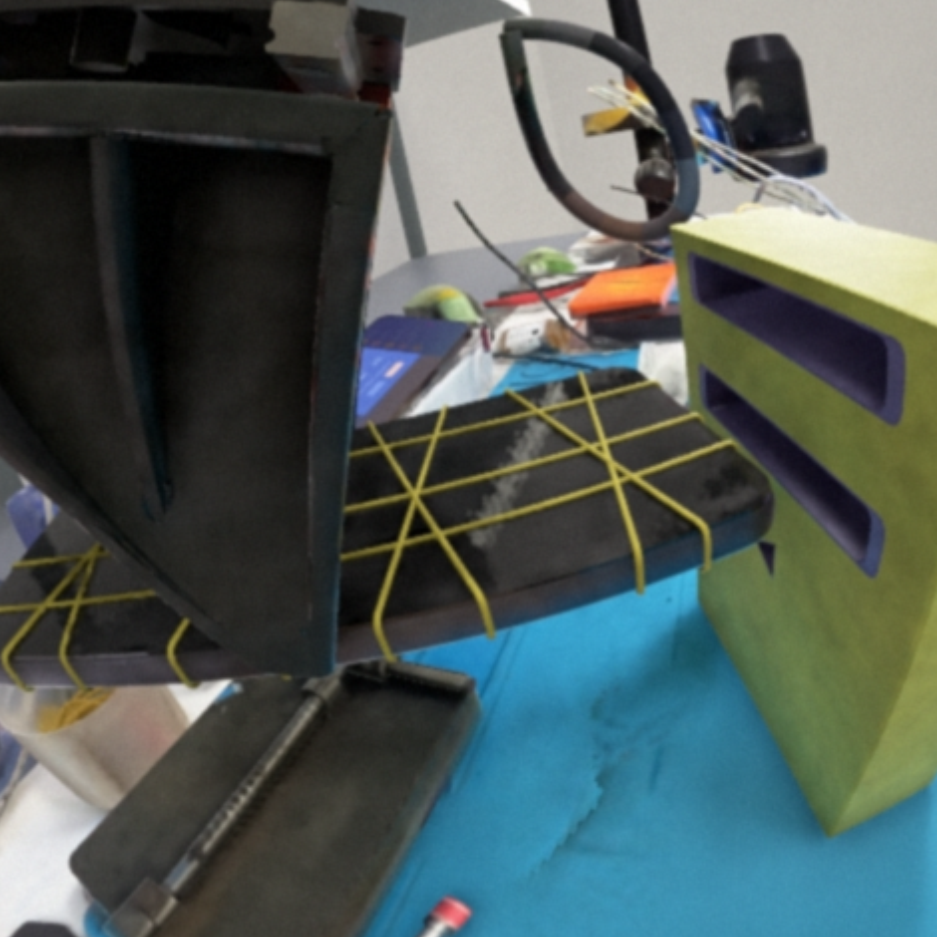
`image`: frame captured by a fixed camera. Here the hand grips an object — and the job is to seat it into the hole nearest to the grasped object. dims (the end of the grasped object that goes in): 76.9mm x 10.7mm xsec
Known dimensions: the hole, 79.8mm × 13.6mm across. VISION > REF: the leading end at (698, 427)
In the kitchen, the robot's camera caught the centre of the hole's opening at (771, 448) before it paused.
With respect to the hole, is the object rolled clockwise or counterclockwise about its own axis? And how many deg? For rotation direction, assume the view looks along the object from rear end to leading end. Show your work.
Across its leading end, its midline runs from (697, 407) to (699, 446)
Matched to the hole, that would run from (697, 407) to (699, 446)
So it's rolled about 0°
=> 0°
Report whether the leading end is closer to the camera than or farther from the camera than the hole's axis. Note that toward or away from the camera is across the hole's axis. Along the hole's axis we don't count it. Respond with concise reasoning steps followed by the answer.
Leading end at (698, 427), hole at (771, 448)
Gap along the axis ≈ 18.6 mm
Pushed straight in, it lands at (771, 405)
Its miss has a component of 10.9 px closer to the camera
Scale that way ≈ 1.8 px/mm
Offset = 10.9 / 1.8 = 6.1 mm
=> closer
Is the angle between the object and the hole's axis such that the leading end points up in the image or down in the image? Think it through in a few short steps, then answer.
Leading end at (698, 427)
50 mm back along its center line: (478, 491)
If it were straight, that would be at (476, 482)
The difference has a component of 9.7 px down in the image
At about 4.75 px/mm, that's 9.7 / 4.75 = 2.0 mm
Its rear end leans asin(2.0 / 50) = 2° that way, so its leading end points up in the image
=> up
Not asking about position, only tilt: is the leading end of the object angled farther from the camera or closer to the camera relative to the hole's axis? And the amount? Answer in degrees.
5° farther
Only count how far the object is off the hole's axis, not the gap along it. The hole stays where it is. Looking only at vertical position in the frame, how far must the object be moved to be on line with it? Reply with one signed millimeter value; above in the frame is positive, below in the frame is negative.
-9.7 mm
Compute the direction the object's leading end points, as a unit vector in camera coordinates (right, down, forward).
[0.97, -0.23, 0.12]
